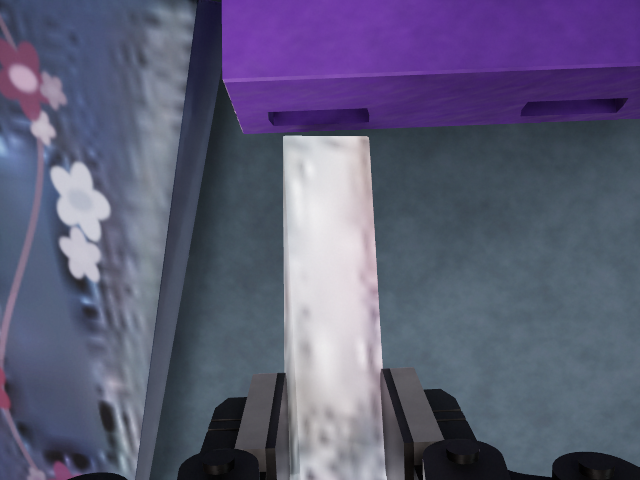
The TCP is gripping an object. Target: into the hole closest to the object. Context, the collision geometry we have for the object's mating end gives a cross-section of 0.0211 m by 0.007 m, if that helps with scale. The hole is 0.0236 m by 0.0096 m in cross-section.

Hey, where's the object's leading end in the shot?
(325, 140)

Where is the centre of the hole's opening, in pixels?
(319, 117)

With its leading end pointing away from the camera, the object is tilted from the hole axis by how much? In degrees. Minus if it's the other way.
1

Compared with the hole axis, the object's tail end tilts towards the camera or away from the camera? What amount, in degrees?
1 degree towards

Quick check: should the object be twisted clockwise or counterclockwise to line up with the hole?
counterclockwise

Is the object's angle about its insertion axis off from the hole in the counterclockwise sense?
No.

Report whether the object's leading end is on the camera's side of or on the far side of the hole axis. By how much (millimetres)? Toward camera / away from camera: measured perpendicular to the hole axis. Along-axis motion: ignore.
1.0 mm to the camera's side

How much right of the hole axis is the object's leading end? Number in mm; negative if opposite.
1.3

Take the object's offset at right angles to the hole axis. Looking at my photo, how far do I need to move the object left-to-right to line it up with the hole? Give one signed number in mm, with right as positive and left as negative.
-1.3 mm

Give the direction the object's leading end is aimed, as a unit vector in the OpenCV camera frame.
[-0.03, -0.98, 0.20]

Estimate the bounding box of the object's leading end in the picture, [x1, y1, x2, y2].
[283, 134, 368, 145]

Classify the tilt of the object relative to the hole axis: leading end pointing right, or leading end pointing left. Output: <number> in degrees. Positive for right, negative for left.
0

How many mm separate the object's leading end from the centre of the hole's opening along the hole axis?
6.0 mm

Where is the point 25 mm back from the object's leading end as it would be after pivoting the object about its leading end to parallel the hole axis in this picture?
(329, 247)

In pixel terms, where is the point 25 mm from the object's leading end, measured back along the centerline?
(328, 247)

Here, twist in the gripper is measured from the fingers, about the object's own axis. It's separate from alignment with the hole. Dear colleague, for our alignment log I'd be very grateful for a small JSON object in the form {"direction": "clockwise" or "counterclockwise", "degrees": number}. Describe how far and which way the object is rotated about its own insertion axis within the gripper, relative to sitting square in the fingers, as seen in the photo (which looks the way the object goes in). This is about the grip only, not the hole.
{"direction": "clockwise", "degrees": 8}

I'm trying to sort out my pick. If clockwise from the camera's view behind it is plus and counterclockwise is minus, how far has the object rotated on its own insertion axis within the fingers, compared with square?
8°

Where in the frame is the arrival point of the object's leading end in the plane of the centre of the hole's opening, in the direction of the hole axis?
(324, 115)
